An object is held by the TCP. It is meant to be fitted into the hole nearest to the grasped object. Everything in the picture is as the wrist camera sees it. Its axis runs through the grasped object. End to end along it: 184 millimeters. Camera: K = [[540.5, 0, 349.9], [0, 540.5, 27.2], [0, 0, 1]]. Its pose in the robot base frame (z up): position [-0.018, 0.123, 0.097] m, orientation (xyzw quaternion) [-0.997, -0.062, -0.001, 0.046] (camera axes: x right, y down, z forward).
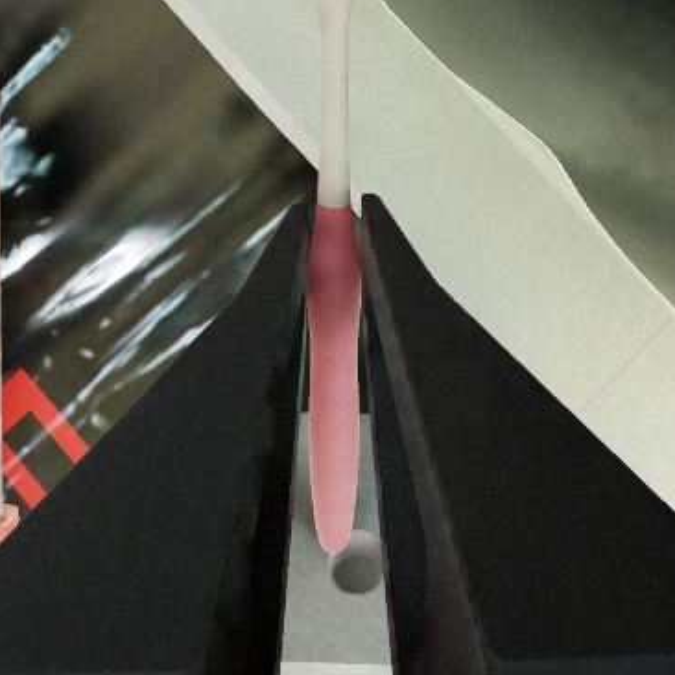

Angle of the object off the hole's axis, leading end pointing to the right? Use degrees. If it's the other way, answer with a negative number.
-0.6
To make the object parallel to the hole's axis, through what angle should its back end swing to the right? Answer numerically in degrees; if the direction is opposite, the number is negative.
-0.6
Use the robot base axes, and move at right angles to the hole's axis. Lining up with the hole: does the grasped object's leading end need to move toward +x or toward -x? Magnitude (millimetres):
6 mm +x
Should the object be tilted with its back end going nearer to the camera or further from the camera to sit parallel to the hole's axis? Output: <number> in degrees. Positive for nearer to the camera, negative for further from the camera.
-1.2
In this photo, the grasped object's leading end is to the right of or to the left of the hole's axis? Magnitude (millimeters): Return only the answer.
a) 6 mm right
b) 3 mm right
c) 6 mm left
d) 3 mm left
c
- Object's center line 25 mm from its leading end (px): (333, 487)
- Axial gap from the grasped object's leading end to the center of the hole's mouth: 2 mm
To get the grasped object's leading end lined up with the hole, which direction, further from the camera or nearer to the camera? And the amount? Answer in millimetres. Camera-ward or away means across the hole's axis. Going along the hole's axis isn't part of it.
1 mm nearer
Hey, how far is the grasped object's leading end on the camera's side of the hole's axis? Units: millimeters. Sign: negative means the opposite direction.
-1
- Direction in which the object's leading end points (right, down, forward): [-0.01, 0.94, 0.35]
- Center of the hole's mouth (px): (356, 560)
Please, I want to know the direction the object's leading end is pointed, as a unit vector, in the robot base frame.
[0.11, -0.89, -0.43]
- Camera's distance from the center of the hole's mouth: 19.7 cm
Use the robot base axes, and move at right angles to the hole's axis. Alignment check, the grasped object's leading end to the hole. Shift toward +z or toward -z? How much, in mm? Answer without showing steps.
1 mm +z
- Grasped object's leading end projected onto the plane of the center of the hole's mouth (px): (334, 554)
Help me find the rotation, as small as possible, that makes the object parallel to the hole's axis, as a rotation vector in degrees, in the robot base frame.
[-1, 0, 1]
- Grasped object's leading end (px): (334, 548)
